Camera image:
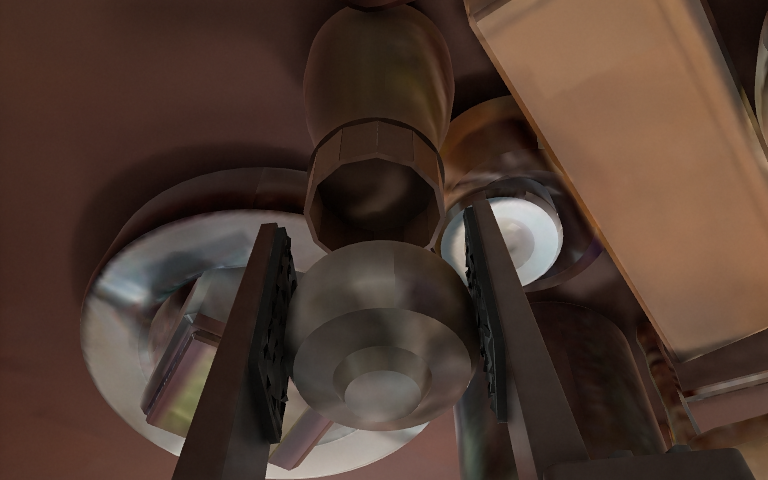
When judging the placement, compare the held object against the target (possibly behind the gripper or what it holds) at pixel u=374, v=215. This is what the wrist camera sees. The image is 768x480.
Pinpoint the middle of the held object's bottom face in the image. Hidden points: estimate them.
(381,310)

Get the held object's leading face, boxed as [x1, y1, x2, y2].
[291, 238, 469, 371]

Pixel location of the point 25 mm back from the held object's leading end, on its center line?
(382,392)

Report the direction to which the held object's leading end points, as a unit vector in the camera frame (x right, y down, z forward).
[-0.02, -0.60, 0.80]

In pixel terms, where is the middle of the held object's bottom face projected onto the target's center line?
(372,289)

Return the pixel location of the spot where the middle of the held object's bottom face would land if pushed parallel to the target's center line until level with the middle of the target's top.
(382,235)

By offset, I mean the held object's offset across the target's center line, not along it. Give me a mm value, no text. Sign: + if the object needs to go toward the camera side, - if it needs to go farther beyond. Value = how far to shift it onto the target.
6.2

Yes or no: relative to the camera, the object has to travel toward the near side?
Yes

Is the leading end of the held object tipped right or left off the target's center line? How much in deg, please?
left, 1.4 deg

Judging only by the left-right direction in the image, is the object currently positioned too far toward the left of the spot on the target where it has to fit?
No

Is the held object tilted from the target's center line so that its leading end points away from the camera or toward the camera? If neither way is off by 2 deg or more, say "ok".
ok

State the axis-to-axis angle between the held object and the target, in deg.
1.9 deg
